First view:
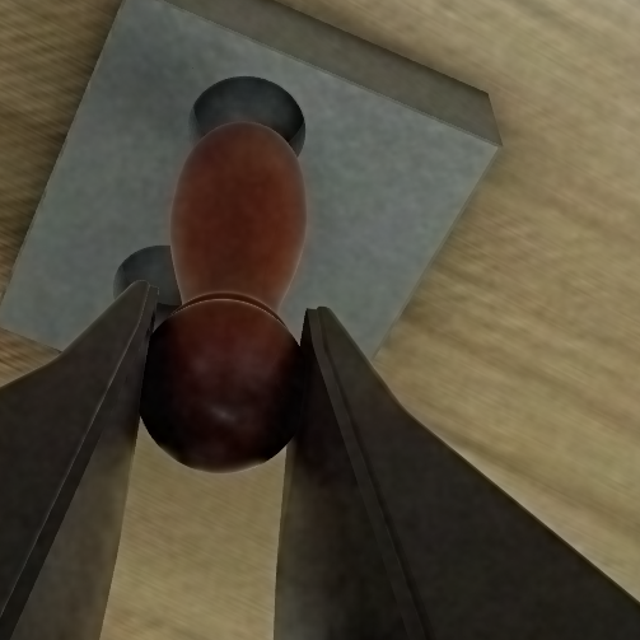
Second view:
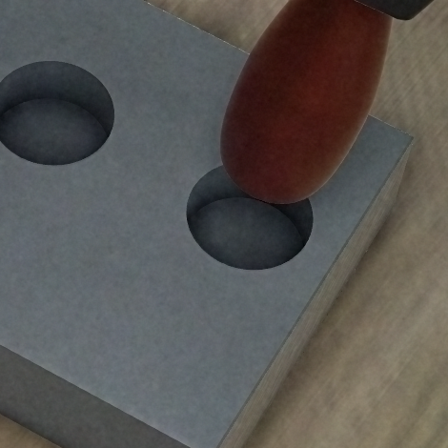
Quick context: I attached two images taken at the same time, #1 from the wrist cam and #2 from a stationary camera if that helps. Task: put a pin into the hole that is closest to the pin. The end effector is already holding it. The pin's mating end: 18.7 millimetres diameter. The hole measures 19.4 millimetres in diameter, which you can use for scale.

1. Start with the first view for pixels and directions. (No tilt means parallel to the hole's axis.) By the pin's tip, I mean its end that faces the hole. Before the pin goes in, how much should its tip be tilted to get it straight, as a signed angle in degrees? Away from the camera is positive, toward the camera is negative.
-7°

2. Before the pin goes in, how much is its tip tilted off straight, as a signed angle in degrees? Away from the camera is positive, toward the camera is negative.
+7°

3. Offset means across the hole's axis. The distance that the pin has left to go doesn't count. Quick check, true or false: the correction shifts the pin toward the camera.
False

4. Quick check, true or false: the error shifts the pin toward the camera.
True

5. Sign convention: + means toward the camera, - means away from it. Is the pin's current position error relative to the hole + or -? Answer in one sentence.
The error is +.
